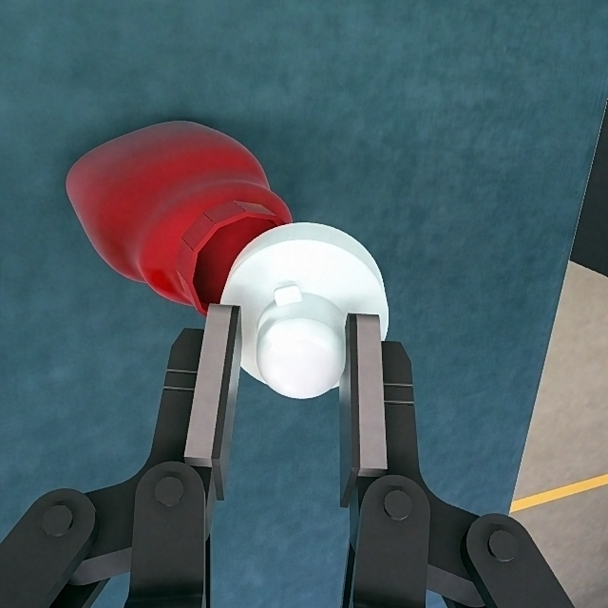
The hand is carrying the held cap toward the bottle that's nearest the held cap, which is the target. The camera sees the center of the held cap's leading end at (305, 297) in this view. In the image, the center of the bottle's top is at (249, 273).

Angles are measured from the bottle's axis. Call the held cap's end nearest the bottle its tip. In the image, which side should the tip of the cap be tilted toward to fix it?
Left
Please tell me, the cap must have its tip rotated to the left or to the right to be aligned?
To the left.
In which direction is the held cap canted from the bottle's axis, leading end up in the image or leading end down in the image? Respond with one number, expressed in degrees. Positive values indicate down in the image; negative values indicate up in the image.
-1
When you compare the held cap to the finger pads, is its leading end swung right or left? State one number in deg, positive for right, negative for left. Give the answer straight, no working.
+1
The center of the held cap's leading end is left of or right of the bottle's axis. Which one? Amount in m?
Right, 0.0081 m
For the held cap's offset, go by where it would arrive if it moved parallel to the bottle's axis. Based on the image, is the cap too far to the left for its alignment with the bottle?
No
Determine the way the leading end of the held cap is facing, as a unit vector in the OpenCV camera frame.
[0.03, -0.42, 0.91]
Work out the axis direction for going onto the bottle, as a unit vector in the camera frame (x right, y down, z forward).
[-0.41, -0.37, 0.83]
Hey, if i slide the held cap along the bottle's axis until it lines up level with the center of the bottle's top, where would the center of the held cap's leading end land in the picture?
(275, 271)
